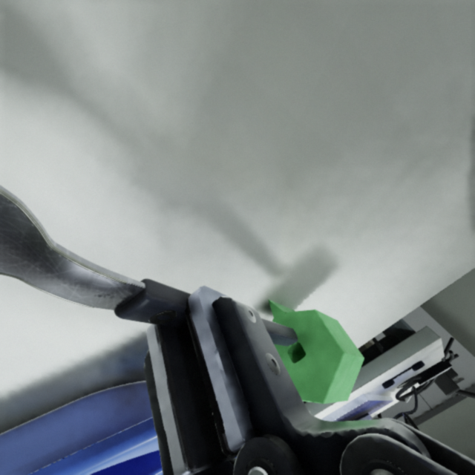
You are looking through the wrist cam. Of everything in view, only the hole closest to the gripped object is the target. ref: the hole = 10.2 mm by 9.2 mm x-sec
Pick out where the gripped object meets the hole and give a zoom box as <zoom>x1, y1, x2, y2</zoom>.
<zoom>250, 260, 350, 360</zoom>
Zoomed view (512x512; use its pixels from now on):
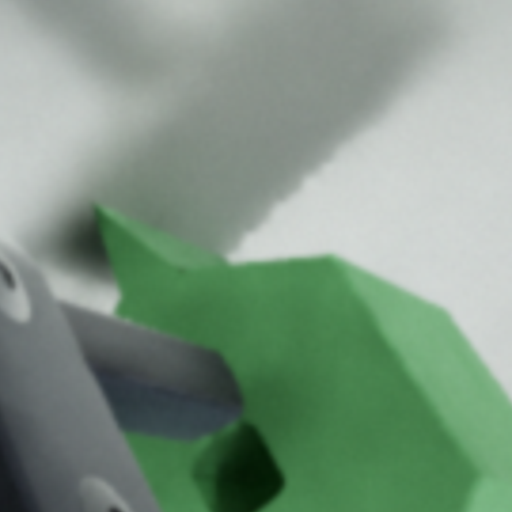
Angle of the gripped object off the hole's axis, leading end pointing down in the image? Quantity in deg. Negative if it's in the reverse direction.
0
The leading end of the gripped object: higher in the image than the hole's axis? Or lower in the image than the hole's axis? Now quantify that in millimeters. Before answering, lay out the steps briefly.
Leading end at (207, 398), hole at (235, 474)
Gap along the axis ≈ 7.3 mm
Pushed straight in, it lands at (236, 405)
Its miss has a component of 67.8 px up in the image
Scale that way ≈ 9.07 px/mm
Offset = 67.8 / 9.07 = 7.5 mm
Final answer: 7.5 mm higher
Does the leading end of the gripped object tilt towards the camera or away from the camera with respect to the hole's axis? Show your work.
If it were straight, the gripped object would be seen about 28° from end-on
It's seen about 21° from end-on
Its back end leans 28 - 21 = 7° towards the camera, so its leading end points away from the camera
Final answer: Away
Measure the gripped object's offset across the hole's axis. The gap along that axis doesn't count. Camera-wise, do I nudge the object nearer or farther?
nearer
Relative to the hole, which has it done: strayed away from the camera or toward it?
away
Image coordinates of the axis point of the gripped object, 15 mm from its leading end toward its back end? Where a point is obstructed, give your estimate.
(157, 384)
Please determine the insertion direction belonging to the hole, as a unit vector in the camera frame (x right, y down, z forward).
[0.62, 0.40, 0.68]
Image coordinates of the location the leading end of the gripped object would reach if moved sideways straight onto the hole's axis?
(205, 469)
